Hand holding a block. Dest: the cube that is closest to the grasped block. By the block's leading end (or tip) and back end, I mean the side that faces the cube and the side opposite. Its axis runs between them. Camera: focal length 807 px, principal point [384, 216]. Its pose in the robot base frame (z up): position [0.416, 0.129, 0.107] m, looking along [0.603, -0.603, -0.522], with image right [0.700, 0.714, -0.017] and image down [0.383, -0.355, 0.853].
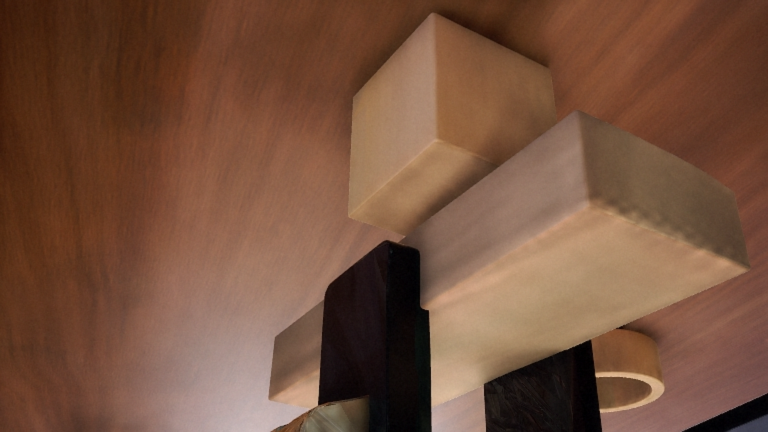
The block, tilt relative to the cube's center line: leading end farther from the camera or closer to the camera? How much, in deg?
1° closer
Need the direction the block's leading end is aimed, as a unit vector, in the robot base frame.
[0.00, 0.02, -1.00]
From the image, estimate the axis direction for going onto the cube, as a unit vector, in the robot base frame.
[0.00, 0.00, -1.00]
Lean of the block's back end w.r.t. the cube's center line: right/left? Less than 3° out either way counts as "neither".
neither
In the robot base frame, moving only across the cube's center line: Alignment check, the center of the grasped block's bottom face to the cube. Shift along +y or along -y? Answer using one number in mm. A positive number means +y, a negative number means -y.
1.1
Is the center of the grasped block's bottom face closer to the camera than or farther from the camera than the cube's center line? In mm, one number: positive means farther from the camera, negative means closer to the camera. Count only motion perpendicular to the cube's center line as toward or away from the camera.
2.5
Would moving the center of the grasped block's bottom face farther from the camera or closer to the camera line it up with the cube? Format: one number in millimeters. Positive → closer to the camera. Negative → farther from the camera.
2.5
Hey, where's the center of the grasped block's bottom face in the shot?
[459, 269]
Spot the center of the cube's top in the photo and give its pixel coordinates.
[454, 206]
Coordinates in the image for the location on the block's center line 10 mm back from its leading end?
[461, 322]
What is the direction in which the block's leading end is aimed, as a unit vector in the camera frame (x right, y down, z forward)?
[0.03, -0.86, 0.51]
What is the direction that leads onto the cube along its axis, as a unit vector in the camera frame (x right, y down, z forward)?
[0.02, -0.85, 0.52]
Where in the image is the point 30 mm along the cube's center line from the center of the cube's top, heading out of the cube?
[459, 365]
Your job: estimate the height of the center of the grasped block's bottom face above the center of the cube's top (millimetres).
11.4
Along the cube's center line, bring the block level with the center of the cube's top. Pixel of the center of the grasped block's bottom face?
[457, 213]
